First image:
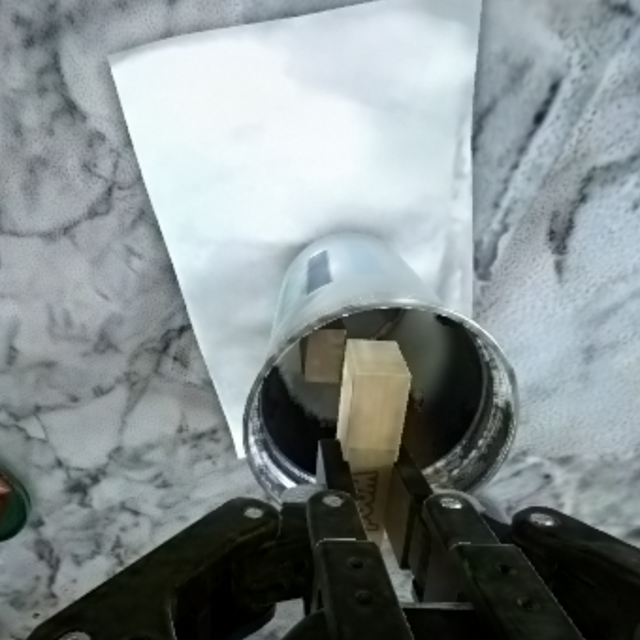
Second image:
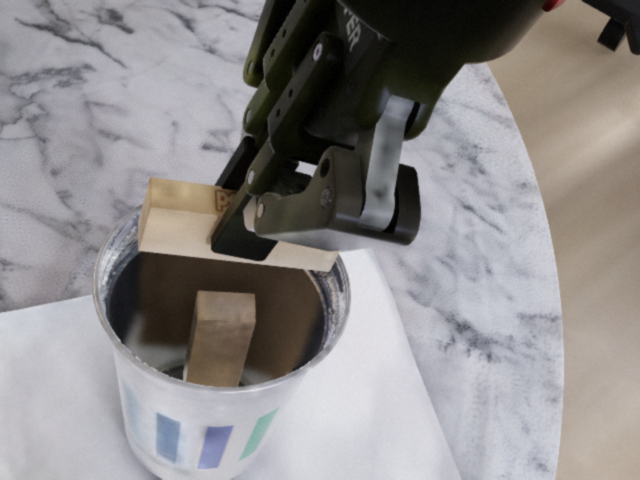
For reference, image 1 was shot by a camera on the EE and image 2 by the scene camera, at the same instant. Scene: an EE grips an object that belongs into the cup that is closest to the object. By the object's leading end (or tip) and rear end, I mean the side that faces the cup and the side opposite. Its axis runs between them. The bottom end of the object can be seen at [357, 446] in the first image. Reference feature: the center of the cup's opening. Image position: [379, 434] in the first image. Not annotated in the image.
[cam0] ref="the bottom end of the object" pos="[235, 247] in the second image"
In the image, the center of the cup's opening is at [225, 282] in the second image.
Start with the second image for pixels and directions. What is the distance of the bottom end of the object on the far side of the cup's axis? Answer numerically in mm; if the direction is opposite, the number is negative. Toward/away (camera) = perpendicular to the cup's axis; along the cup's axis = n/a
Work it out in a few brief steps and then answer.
The second image: leading end at [235, 247], cup at [225, 282]
The first image: leading end at [357, 446], cup at [379, 434]
Let g be the gap along the axis, d the offset away from the second image's camera, and s the offset to the right in the second image
s ≈ 0.9 mm
In the second image it looks 14.1 mm out along the axis: 0.58 g + 0.82 d = 14.1
In the first image it looks 2.3 mm out along the axis: 0.62 g - 0.4 d - 0.67 s = 2.3
Solving: g = 10.8 mm, d = 9.5 mm
Answer: 9.5
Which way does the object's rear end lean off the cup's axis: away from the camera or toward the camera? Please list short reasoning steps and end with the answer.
Leading end at [235, 247]
10 mm back along its center line: [241, 230]
If it were straight, that would be at [238, 231]
The difference has a component of 1.1 px away from the camera
At about 2.09 px/mm, that's 1.1 / 2.09 = 0.5 mm
Its rear end leans asin(0.5 / 10) = 3° that way, so its leading end points toward the camera
Answer: Away
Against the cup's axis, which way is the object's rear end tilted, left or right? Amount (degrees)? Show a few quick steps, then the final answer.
Leading end at [235, 247]
10 mm back along its center line: [241, 230]
If it were straight, that would be at [238, 231]
The difference has a component of 2.9 px right
At about 2.68 px/mm, that's 2.9 / 2.68 = 1.1 mm
Its rear end leans asin(1.1 / 10) = 6° that way, so its leading end points left
Answer: Right, 6 deg
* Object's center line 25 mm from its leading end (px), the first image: [366, 492]
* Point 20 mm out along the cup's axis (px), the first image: [388, 472]
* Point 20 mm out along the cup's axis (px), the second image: [231, 251]
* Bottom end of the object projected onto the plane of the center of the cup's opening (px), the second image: [231, 263]
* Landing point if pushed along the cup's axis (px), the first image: [354, 426]
